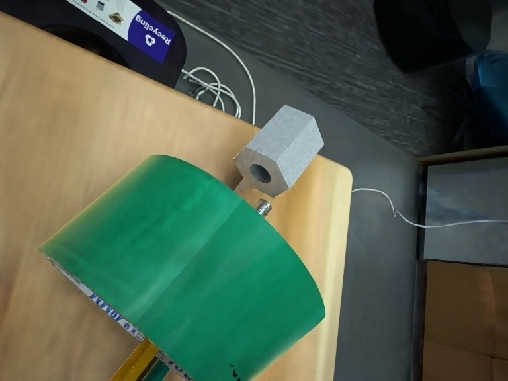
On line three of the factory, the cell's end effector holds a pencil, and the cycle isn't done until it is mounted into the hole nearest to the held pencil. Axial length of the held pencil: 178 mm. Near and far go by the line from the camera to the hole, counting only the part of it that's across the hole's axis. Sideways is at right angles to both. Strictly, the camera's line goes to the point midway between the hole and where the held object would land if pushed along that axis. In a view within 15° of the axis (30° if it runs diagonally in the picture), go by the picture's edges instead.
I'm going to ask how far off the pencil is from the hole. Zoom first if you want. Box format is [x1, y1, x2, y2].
[240, 140, 340, 240]
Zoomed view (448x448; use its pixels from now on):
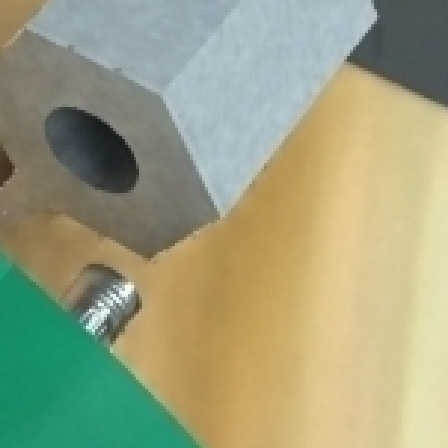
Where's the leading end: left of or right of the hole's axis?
Right
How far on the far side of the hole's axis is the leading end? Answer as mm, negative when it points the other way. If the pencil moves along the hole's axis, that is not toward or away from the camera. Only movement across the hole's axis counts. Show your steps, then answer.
Leading end at (111,289), hole at (90,150)
Gap along the axis ≈ 7.7 mm
Pushed straight in, it lands at (148,242)
Its miss has a component of 34.4 px farther from the camera
Scale that way ≈ 4.78 px/mm
Offset = 34.4 / 4.78 = 7.2 mm
Final answer: 7.2
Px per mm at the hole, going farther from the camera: 5.0
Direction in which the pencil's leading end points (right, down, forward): [0.56, -0.65, 0.51]
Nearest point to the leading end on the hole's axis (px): (50,196)
